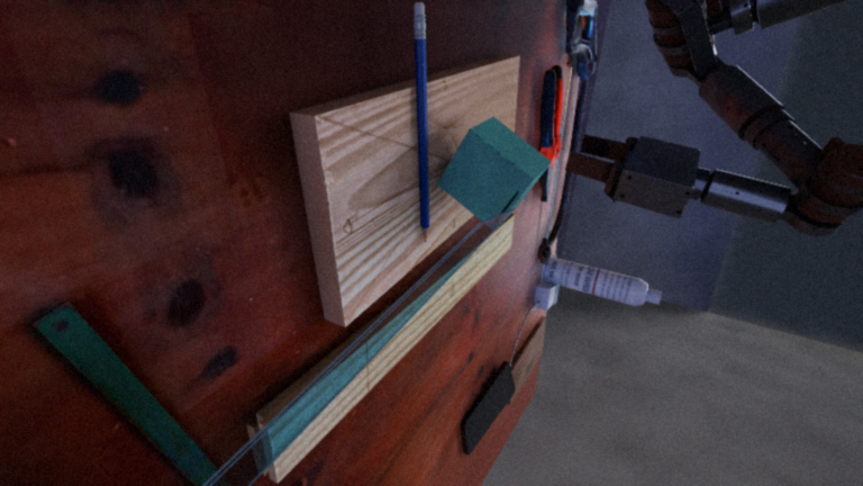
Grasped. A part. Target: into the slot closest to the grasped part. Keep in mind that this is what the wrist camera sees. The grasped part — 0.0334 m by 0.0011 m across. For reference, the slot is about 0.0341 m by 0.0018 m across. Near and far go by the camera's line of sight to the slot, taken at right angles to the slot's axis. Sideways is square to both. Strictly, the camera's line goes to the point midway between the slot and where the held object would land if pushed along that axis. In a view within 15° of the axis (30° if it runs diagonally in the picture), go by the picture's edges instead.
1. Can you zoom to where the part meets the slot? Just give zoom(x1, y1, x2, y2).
zoom(410, 170, 550, 310)
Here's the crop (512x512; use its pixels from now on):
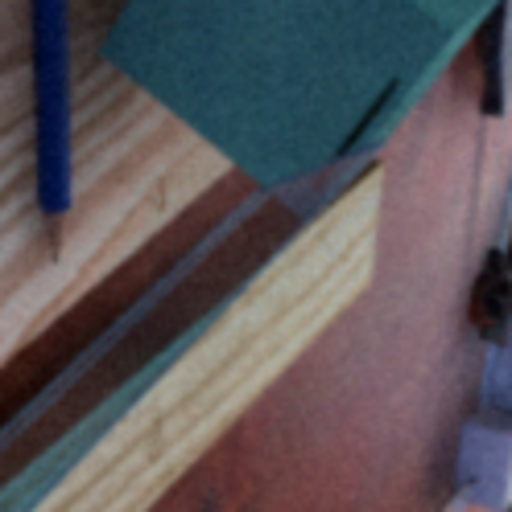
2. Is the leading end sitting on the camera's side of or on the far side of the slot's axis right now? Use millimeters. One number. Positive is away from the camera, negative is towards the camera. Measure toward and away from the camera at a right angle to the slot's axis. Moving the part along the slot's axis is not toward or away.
2.0
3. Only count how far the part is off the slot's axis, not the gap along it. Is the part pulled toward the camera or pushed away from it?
pushed
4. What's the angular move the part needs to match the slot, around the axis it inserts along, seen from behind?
26 degrees counterclockwise
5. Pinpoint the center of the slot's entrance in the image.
(353, 136)
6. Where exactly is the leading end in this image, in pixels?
(321, 165)
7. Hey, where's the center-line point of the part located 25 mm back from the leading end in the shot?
(271, 215)
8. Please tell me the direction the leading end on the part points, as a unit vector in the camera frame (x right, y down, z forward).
[0.50, -0.43, 0.75]
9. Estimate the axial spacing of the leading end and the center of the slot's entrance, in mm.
13.8
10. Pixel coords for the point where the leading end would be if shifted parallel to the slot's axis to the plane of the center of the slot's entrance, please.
(346, 141)
